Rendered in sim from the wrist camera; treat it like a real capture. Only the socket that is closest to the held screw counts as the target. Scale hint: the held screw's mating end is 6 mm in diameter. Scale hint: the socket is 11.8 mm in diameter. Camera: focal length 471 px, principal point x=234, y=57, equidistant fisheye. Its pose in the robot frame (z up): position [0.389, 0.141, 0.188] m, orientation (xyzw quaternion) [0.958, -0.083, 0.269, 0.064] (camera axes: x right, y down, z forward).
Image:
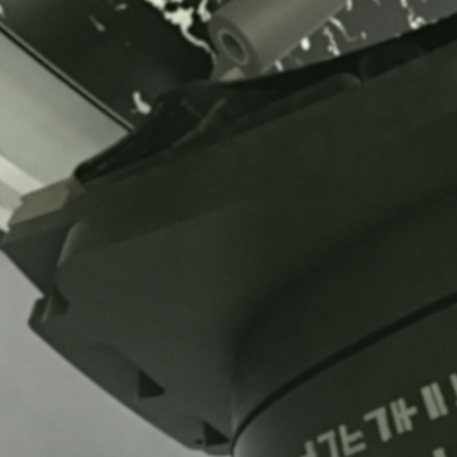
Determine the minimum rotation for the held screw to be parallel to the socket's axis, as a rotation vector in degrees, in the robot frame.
[0, 0, -1]
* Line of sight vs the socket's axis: 66°
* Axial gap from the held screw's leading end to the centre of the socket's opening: 2.8 mm
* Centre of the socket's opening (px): x=233, y=47
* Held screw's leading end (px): x=240, y=73
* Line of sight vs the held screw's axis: 67°

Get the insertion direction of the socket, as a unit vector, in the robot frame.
[0.92, 0.39, 0.00]

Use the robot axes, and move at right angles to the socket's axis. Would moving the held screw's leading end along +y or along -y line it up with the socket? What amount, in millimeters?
+y, 7.7 mm
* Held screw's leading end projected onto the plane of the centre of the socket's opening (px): x=247, y=68
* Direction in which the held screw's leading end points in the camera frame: [0.72, -0.57, 0.40]
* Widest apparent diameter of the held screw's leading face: 18 px
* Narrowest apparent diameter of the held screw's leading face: 7 px
